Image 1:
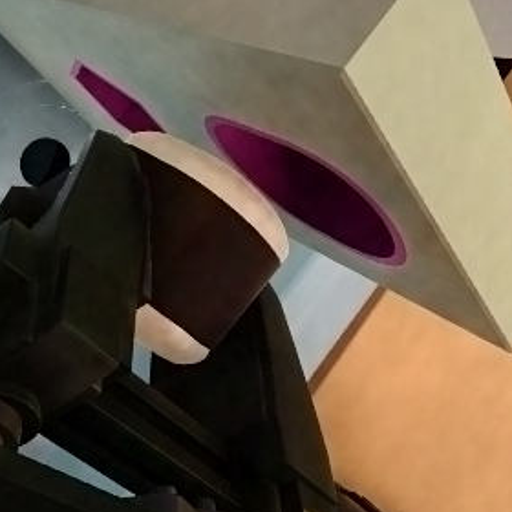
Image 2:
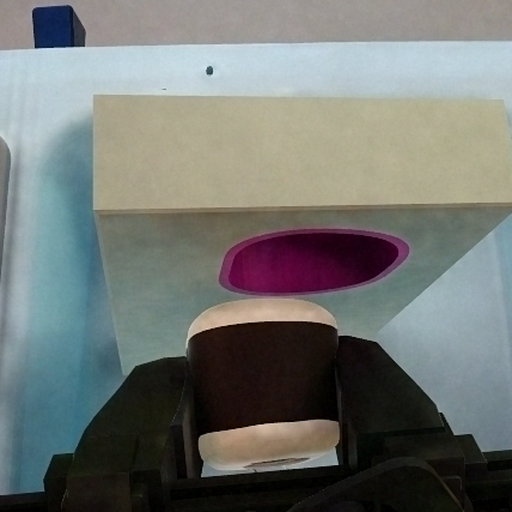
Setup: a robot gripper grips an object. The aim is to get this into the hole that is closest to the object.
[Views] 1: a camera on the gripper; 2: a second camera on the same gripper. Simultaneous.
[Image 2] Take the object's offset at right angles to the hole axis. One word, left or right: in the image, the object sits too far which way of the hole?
left
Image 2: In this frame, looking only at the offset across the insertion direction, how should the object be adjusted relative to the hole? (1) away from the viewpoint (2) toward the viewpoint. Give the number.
2
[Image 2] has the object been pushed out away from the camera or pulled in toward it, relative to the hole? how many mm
pushed out away from the camera, 5.8 mm
